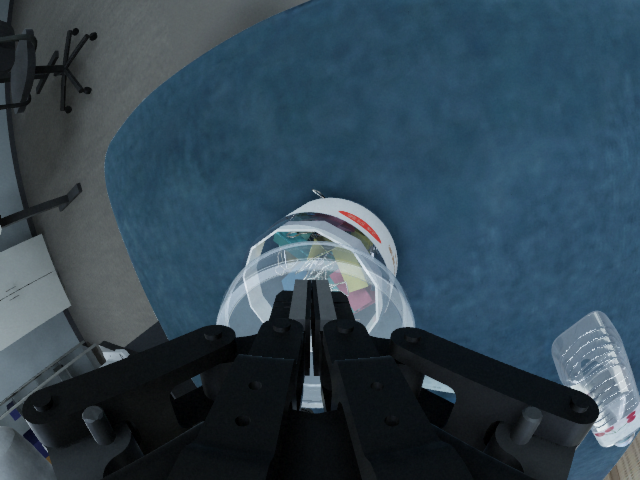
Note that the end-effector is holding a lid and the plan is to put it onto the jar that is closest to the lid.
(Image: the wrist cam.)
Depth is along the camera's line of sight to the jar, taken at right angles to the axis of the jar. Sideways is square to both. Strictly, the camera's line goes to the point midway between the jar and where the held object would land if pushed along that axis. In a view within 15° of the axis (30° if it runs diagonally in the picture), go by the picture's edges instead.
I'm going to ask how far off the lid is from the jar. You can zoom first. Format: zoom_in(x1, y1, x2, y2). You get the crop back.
zoom_in(90, 110, 460, 480)
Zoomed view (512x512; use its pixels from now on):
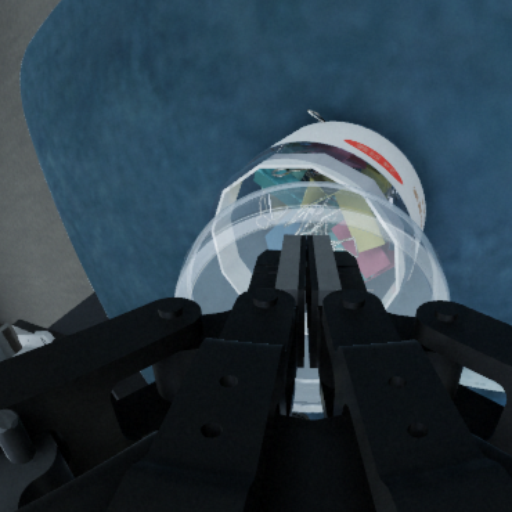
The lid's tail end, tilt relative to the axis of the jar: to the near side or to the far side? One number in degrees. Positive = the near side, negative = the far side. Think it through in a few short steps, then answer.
Leading end at (312, 300)
10 mm back along its center line: (312, 316)
If it were straight, that would be at (302, 315)
The difference has a component of 3.1 px to the near side
At about 1.87 px/mm, that's 3.1 / 1.87 = 1.7 mm
Its tail end leans asin(1.7 / 10) = 10° that way, so its leading end points to the far side
Final answer: 10
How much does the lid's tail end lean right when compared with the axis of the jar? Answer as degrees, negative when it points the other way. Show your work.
Leading end at (312, 300)
10 mm back along its center line: (312, 316)
If it were straight, that would be at (302, 315)
The difference has a component of 8.2 px right
At about 2.67 px/mm, that's 8.2 / 2.67 = 3.1 mm
Its tail end leans asin(3.1 / 10) = 18° that way, so its leading end points left
Final answer: 18
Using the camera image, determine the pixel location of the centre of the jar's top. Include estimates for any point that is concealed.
(298, 260)
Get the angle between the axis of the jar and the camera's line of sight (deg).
39
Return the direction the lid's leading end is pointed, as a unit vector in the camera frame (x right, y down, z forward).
[-0.01, -0.36, 0.93]
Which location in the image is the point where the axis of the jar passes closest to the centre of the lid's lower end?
(276, 289)
